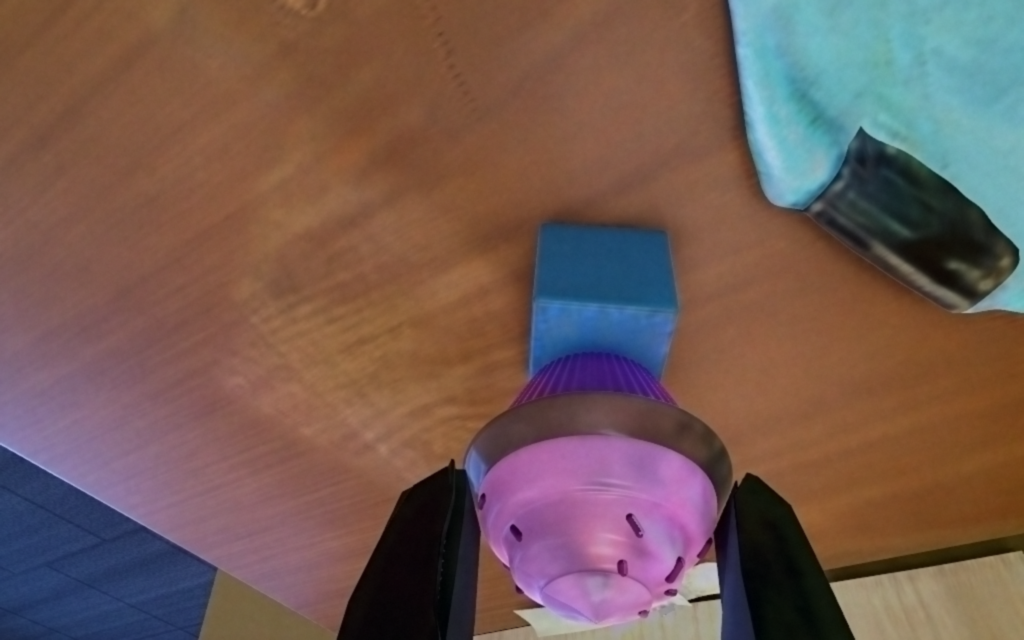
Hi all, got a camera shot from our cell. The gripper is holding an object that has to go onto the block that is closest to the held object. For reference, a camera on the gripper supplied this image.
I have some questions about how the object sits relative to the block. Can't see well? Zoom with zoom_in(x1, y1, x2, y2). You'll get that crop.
zoom_in(360, 40, 960, 640)
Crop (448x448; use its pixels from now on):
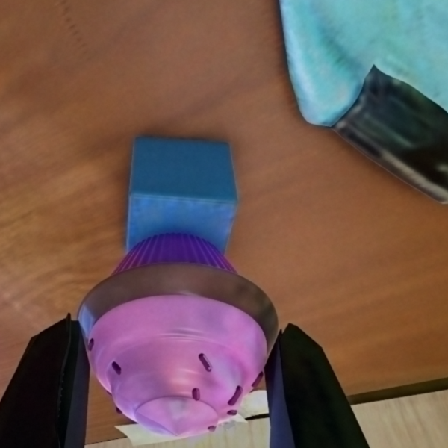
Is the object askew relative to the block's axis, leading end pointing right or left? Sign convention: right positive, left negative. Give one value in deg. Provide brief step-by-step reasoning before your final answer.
Leading end at [173, 264]
50 mm back along its center line: [176, 425]
If it were straight, that would be at [175, 427]
The difference has a component of 1.7 px right
At about 4.32 px/mm, that's 1.7 / 4.32 = 0.4 mm
Its tail end leans asin(0.4 / 50) = 0° that way
Final answer: 0
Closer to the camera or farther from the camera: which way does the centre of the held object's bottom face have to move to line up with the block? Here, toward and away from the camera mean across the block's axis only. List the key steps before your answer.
Leading end at [173, 264], block at [173, 267]
Gap along the axis ≈ 1.9 mm
Pushed straight on, it lands at [173, 259]
Its miss has a component of 8.1 px closer to the camera
Scale that way ≈ 2.09 px/mm
Offset = 8.1 / 2.09 = 3.9 mm
Final answer: farther
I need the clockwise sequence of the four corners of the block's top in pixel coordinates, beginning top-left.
[128, 193], [240, 201], [207, 325], [122, 318]
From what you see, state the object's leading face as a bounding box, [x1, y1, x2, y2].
[125, 229, 224, 295]
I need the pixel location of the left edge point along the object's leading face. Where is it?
[124, 264]
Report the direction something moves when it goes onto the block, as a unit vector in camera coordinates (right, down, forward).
[0.08, -0.68, 0.73]
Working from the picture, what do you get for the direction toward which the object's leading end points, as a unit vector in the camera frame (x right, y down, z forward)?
[0.08, -0.67, 0.74]
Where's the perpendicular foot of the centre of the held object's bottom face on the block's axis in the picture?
[173, 272]
